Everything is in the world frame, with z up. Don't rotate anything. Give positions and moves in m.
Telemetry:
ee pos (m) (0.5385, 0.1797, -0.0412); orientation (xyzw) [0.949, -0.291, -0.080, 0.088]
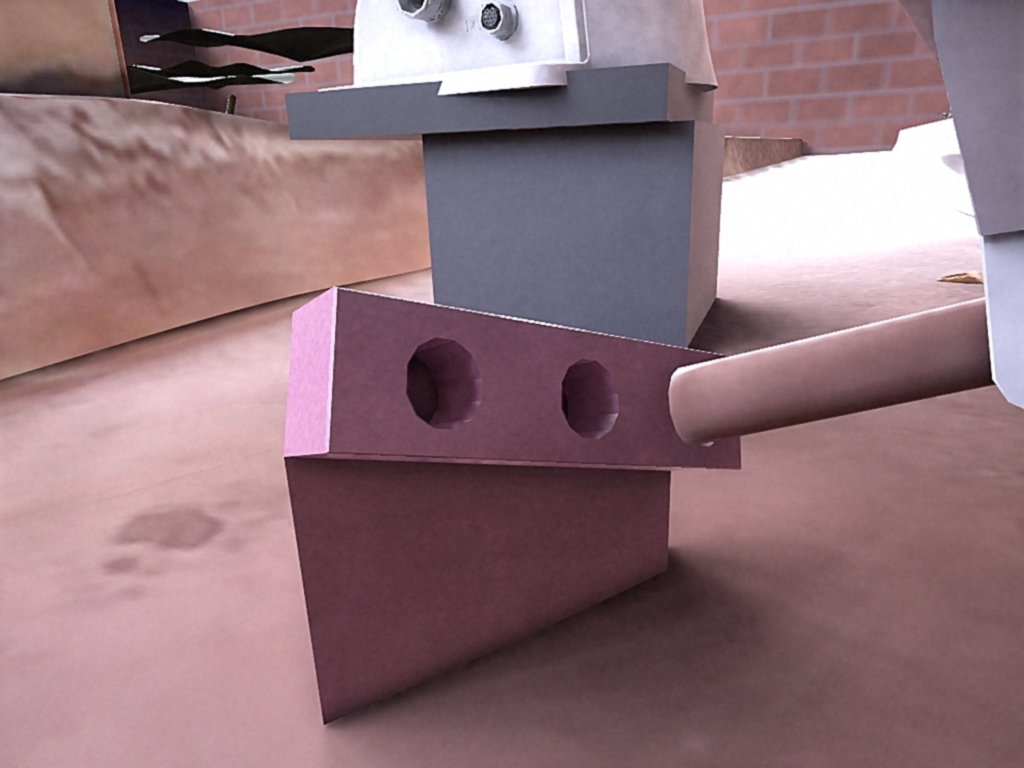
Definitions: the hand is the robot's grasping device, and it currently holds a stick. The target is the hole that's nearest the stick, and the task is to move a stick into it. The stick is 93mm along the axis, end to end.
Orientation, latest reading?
[0.949, -0.291, -0.080, 0.088]
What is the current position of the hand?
(0.5385, 0.1797, -0.0412)
